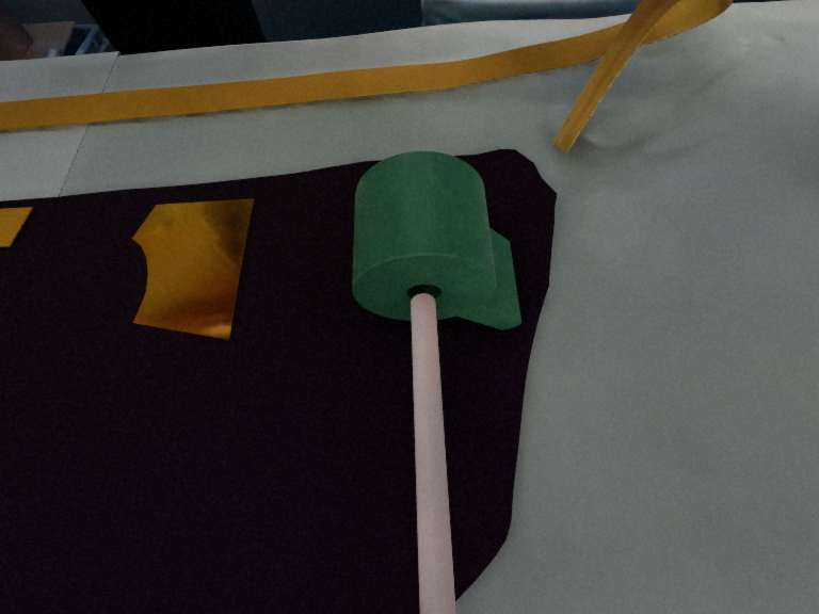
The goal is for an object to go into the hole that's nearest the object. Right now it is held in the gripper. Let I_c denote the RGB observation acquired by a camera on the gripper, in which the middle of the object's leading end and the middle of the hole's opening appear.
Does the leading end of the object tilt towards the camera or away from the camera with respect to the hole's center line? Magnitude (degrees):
7° away

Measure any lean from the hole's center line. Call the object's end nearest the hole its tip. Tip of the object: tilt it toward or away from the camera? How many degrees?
Toward, 7°

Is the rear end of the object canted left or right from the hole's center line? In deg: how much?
0°

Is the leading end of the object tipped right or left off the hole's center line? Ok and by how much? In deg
0°

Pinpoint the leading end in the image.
[422, 299]

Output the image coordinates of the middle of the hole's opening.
[424, 292]

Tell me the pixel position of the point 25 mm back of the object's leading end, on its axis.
[426, 364]

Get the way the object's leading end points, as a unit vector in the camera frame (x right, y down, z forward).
[-0.02, -0.84, 0.54]

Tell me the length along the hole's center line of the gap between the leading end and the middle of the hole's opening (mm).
2.3

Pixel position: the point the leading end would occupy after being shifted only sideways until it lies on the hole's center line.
[424, 298]

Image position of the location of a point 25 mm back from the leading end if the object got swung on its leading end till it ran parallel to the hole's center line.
[425, 368]

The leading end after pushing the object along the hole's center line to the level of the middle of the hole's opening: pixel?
[422, 293]
